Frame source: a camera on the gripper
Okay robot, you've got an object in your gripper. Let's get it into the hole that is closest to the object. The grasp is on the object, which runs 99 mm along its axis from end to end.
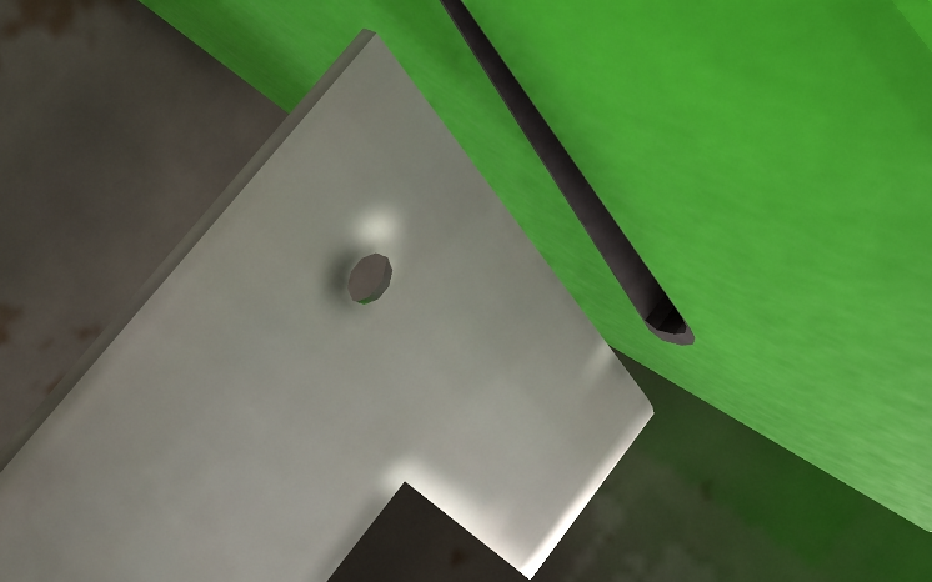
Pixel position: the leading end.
(555, 280)
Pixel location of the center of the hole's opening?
(588, 197)
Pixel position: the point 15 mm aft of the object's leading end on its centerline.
(423, 448)
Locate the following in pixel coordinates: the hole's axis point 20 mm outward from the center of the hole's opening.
(441, 388)
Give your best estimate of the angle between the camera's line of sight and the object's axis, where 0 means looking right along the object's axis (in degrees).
77°
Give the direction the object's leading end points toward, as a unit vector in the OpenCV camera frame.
[0.62, -0.77, 0.16]
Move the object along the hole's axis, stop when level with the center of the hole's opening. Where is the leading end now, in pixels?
(635, 175)
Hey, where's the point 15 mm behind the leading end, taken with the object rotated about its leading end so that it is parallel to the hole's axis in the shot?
(425, 450)
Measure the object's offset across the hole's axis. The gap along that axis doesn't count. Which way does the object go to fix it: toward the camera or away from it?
Away from the camera, 11.6 mm.
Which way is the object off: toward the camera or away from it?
Toward the camera, 11.6 mm.
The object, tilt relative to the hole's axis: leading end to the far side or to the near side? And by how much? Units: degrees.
Far side, 1°
